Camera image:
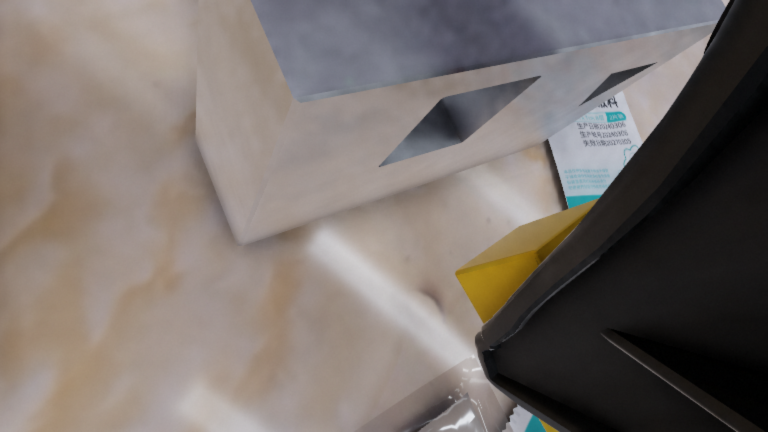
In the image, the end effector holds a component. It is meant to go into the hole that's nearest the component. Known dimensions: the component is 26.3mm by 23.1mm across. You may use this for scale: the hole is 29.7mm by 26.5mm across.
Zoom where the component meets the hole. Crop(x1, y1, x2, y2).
crop(330, 0, 730, 400)
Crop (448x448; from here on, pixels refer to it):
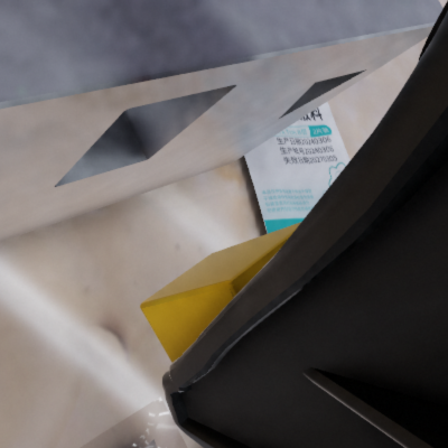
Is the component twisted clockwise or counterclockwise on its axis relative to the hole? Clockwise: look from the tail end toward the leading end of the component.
Counterclockwise
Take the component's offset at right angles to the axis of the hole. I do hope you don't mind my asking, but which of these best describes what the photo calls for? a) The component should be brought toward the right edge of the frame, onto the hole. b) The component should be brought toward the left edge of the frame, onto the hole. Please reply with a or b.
b
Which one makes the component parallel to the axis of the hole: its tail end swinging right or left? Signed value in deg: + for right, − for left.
-4.0
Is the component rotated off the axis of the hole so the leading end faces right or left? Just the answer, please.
Left
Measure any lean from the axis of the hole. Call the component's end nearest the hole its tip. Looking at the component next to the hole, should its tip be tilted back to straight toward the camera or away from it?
Its tip should be tilted back away from the camera.
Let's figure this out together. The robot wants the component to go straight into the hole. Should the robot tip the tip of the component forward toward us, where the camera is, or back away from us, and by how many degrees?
Back away from us, 7.5 degrees.
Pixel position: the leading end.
x=218, y=264
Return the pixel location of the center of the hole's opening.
x=139, y=139
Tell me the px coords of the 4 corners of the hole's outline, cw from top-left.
x=126, y=109, x=238, y=83, x=148, y=159, x=53, y=187
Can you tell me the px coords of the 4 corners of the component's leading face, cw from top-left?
x=136, y=305, x=210, y=252, x=313, y=216, x=230, y=280
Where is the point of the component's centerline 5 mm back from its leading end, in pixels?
x=232, y=287
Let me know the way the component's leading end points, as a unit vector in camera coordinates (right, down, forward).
[-0.50, -0.86, 0.03]
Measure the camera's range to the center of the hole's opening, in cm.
9.7 cm
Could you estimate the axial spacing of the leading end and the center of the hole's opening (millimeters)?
28
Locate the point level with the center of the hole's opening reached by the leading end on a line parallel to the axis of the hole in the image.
x=153, y=132
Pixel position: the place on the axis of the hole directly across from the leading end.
x=203, y=270
